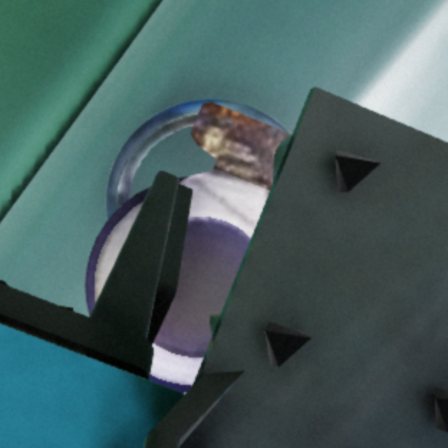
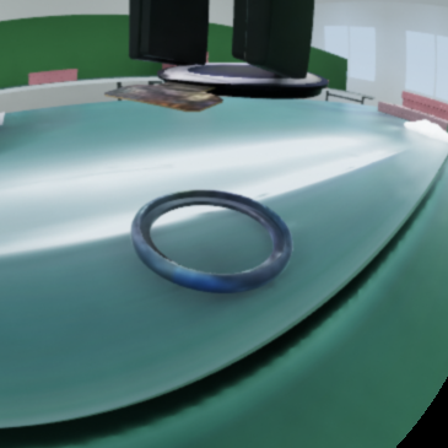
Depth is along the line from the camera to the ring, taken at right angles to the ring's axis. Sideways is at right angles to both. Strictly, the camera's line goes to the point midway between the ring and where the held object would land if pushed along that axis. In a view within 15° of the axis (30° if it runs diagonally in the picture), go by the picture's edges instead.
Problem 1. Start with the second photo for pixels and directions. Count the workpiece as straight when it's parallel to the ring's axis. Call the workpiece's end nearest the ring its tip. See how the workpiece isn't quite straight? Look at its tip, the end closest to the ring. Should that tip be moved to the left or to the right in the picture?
Left
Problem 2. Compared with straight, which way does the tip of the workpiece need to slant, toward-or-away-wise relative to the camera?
Toward the camera
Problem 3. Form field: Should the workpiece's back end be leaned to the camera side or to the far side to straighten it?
The back end should be leaned 7° to the far side.
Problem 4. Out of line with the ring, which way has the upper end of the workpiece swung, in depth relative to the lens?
Toward the lens
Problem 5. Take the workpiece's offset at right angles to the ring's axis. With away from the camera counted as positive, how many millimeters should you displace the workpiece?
4.1 mm
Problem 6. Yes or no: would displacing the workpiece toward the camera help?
No
